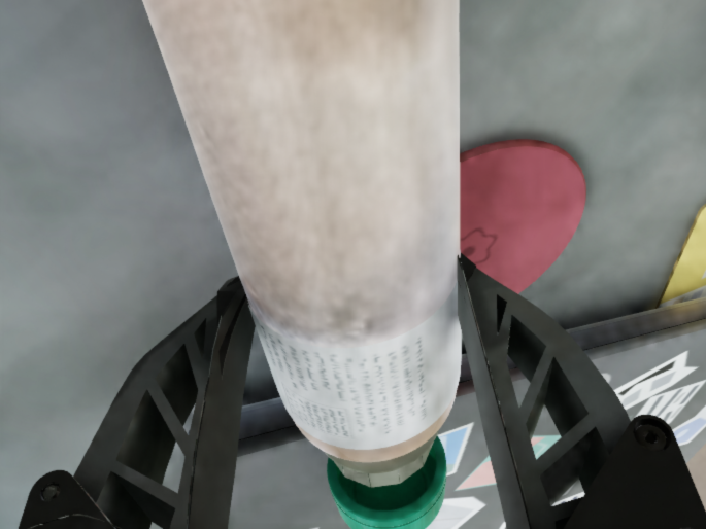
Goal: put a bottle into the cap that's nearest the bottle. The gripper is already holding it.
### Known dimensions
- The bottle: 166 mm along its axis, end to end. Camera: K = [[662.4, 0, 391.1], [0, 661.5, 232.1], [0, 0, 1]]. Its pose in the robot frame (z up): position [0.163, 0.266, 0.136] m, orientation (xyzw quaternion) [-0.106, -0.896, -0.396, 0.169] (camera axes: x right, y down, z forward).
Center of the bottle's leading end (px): (380, 436)
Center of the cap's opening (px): (386, 462)
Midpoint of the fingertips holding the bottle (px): (350, 245)
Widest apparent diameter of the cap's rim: 101 px
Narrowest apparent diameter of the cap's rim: 91 px
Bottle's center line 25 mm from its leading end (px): (373, 394)
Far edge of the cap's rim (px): (379, 419)
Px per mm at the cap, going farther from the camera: 2.7
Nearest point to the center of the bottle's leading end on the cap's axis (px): (383, 443)
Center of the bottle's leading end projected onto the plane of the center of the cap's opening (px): (383, 454)

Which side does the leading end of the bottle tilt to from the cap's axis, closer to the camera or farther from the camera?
Farther

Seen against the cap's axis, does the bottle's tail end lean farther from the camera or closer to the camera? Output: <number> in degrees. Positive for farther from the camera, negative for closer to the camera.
-3

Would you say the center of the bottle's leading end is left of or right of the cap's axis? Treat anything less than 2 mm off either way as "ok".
ok

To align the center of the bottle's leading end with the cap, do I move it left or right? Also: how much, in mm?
0.5 mm right

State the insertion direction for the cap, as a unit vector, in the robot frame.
[0.03, 0.99, 0.13]

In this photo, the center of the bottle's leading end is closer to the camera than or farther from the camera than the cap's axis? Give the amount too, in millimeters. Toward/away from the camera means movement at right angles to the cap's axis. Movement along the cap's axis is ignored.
2.9 mm farther

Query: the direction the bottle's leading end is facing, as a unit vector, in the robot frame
[0.01, 1.00, 0.09]

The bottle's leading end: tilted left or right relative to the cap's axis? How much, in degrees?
0 degrees

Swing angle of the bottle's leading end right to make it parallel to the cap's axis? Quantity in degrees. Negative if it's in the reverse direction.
0

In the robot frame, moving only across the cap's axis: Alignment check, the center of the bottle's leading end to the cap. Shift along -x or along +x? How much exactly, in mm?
0.2 mm +x
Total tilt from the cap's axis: 3 degrees
